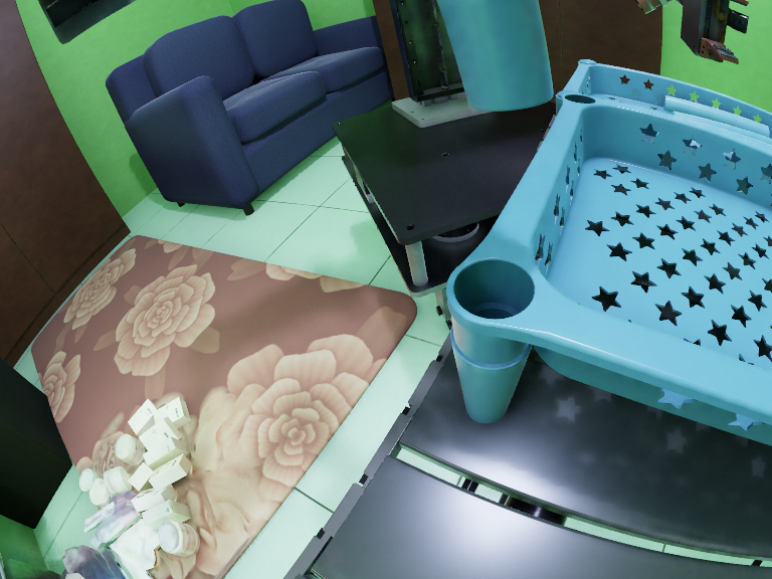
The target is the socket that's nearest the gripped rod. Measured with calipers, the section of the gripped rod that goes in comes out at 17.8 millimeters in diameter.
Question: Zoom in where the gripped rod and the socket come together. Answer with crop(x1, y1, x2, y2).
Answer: crop(260, 0, 700, 440)
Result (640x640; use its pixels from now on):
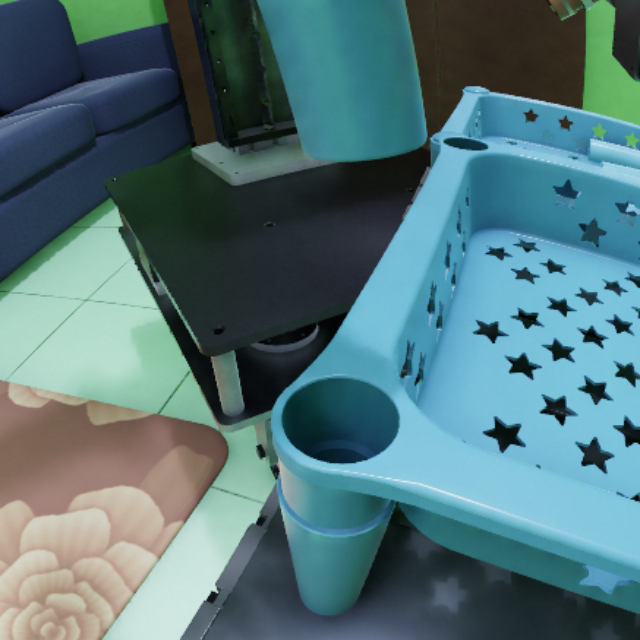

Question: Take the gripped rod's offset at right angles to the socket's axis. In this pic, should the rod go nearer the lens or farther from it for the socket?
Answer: Nearer

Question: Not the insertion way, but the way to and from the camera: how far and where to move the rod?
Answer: 14 mm closer to the camera

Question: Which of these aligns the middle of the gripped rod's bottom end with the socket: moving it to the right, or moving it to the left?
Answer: Left

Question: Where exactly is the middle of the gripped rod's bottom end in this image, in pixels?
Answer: (365, 147)

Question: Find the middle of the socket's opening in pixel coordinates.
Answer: (340, 415)

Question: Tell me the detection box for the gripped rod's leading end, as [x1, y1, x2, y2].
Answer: [304, 131, 428, 168]

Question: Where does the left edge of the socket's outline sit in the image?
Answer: (282, 412)

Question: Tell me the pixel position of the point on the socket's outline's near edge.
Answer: (336, 462)

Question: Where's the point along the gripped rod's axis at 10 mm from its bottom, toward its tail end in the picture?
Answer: (351, 79)

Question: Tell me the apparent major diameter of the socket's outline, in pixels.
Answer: 118 px

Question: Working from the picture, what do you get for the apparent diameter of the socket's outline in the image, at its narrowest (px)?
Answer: 87 px

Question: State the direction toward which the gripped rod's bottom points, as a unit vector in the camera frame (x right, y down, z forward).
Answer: [0.31, 0.69, 0.65]

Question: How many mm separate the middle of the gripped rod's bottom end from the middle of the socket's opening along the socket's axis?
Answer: 39 mm

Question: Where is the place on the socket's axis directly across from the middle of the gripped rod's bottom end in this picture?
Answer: (335, 181)

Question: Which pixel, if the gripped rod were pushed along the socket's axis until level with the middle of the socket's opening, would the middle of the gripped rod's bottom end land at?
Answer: (366, 360)
